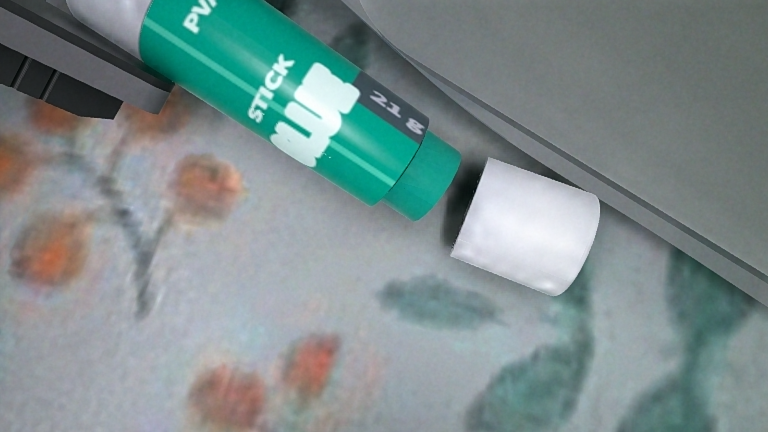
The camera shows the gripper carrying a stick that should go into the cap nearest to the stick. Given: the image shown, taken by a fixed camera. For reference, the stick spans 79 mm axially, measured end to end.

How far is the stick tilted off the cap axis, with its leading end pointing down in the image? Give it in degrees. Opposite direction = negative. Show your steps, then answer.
Leading end at (434, 186)
50 mm back along its center line: (242, 57)
If it were straight, that would be at (246, 116)
The difference has a component of 49.3 px up in the image
At about 4.42 px/mm, that's 49.3 / 4.42 = 11.2 mm
Its back end leans asin(11.2 / 50) = 13° that way, so its leading end points down in the image
Final answer: 13

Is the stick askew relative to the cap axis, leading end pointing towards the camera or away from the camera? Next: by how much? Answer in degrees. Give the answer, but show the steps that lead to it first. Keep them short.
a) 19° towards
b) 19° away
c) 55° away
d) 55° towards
If it were straight, the stick would be seen about 94° from end-on
It's seen about 75° from end-on
Its back end leans 94 - 75 = 19° towards the camera, so its leading end points away from the camera
Final answer: b
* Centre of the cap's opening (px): (468, 206)
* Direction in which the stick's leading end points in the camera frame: [0.83, 0.53, 0.21]
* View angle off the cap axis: 89°
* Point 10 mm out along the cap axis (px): (427, 191)
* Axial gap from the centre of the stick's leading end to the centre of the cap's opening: 8.9 mm
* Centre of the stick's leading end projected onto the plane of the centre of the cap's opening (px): (471, 200)
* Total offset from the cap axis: 1.7 mm
